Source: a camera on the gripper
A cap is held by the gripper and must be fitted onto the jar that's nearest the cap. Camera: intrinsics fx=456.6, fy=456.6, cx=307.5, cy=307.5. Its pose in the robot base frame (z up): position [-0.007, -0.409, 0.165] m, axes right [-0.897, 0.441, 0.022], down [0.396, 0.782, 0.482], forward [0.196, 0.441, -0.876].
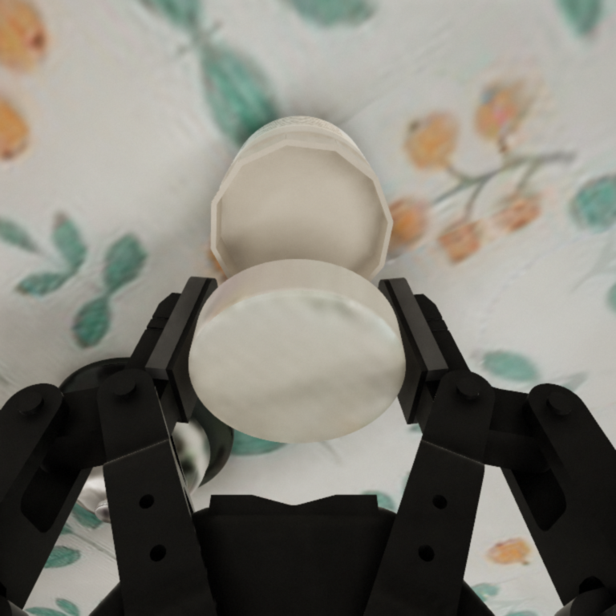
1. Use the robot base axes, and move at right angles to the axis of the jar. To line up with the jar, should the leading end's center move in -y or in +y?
-y

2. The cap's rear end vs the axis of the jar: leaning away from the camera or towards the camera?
away

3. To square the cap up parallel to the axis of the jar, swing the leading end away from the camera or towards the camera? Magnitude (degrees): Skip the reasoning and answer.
away, 9°

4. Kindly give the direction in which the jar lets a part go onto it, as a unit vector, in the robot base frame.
[0.00, 0.00, -1.00]

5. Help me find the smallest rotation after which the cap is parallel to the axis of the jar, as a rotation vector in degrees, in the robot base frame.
[7, -5, 0]

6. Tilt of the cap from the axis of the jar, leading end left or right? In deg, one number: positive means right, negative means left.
1

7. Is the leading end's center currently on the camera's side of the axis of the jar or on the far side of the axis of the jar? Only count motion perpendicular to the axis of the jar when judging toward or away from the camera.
far side

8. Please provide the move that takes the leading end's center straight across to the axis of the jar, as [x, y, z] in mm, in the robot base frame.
[-13.2, -24.1, 0.0]
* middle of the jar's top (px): [301, 235]
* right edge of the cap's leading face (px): [398, 344]
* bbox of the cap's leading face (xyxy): [196, 258, 398, 410]
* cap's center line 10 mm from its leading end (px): [297, 370]
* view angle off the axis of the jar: 20°
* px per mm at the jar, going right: 3.8
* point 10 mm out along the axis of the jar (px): [301, 249]

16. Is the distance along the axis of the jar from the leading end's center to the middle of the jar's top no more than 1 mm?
no
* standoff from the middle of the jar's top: 11 mm
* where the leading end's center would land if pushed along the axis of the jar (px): [297, 324]
